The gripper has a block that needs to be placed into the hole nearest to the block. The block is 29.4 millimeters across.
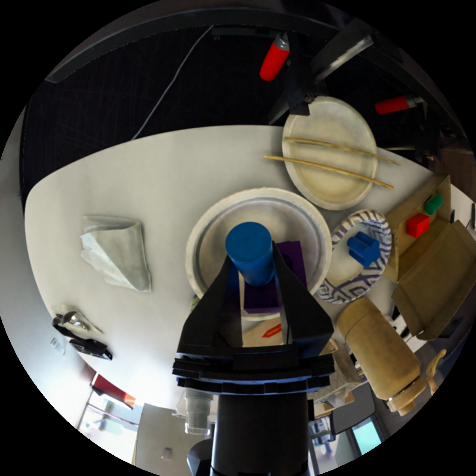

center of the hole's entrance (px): (276, 266)
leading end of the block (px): (258, 271)
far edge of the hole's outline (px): (272, 252)
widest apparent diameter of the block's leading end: 32 px
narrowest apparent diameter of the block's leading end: 30 px
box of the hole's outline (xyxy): [259, 252, 293, 282]
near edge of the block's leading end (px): (261, 286)
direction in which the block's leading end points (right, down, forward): [0.21, 0.49, 0.84]
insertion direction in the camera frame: [0.25, 0.59, 0.77]
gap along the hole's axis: 3.4 mm
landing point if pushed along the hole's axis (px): (258, 272)
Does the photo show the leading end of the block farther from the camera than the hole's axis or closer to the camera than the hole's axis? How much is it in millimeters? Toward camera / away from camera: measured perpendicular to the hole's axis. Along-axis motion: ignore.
1.6 mm closer
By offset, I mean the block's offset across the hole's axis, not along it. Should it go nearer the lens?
No
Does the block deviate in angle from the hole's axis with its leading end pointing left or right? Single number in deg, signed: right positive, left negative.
-1
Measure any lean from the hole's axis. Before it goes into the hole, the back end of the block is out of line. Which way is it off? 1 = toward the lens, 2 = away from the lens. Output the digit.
1
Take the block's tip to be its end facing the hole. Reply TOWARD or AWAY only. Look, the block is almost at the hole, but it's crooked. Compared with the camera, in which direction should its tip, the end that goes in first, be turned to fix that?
TOWARD
